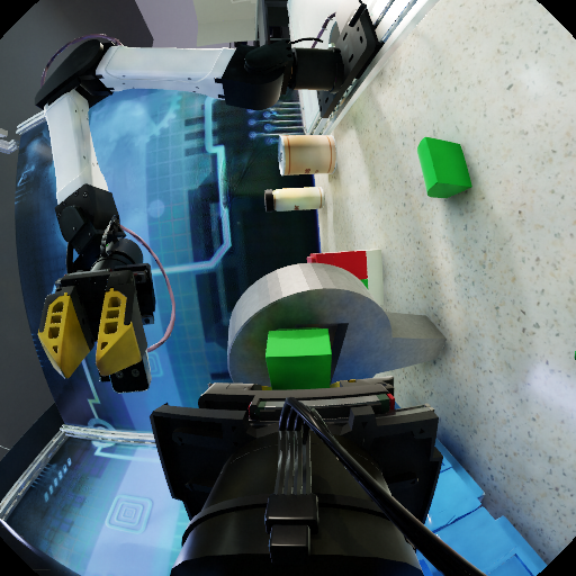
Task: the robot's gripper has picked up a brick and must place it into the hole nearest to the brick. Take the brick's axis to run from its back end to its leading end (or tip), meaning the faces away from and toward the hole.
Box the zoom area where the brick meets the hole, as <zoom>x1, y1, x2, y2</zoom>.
<zoom>230, 290, 380, 440</zoom>
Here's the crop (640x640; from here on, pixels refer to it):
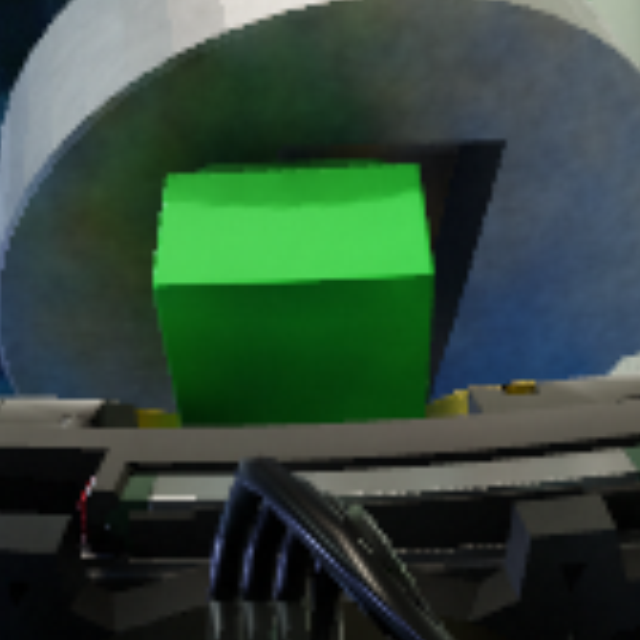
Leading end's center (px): (302, 311)
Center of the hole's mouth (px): (359, 311)
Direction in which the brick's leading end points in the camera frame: [0.02, -0.53, 0.85]
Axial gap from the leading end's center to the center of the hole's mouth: 0.0030 m
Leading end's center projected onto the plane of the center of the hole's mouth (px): (298, 296)
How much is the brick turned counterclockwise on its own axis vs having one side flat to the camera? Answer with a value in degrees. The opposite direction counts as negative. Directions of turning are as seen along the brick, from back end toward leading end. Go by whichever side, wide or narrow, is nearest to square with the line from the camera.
2
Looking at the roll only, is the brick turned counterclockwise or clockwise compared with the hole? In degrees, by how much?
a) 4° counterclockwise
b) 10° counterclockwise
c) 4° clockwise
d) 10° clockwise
b
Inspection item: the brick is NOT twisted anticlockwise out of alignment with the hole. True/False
False
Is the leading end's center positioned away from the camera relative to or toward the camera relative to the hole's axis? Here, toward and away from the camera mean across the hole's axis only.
Toward
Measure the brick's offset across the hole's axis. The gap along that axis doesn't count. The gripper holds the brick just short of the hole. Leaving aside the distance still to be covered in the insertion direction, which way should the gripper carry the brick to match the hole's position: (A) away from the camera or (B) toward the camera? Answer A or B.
A
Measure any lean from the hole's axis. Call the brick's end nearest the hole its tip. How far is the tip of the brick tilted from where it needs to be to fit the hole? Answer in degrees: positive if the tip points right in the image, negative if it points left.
+10°
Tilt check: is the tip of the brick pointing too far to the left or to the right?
right
